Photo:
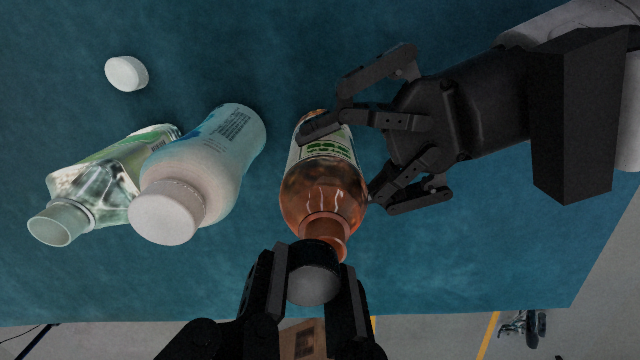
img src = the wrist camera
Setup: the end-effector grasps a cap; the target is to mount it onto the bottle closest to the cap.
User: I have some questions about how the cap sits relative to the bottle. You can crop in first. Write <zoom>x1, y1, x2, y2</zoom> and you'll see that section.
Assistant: <zoom>250, 190, 390, 330</zoom>
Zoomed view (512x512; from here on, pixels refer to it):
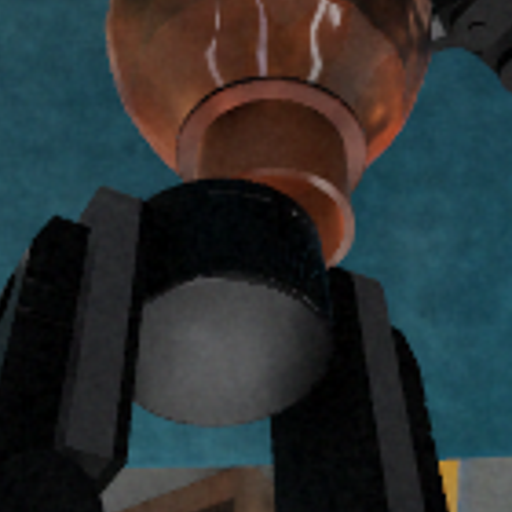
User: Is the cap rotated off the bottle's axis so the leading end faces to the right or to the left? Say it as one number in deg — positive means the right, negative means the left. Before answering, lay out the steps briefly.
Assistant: Leading end at (217, 256)
10 mm back along its center line: (219, 312)
If it were straight, that would be at (215, 313)
The difference has a component of 4.7 px to the right
At about 7.45 px/mm, that's 4.7 / 7.45 = 0.6 mm
Its rear end leans asin(0.6 / 10) = 3° that way, so its leading end points to the left
=> -3
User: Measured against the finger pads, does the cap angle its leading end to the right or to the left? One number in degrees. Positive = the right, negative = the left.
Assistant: 0
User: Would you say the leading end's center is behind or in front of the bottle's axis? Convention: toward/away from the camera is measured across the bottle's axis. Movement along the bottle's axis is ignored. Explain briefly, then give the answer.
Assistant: Leading end at (217, 256), bottle at (273, 230)
Gap along the axis ≈ 8.5 mm
Pushed straight on, it lands at (220, 213)
Its miss has a component of 15.9 px toward the viewer
Scale that way ≈ 4.83 px/mm
Offset = 15.9 / 4.83 = 3.3 mm
=> in front
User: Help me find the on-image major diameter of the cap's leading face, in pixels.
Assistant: 209 px
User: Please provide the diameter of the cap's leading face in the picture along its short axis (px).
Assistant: 151 px
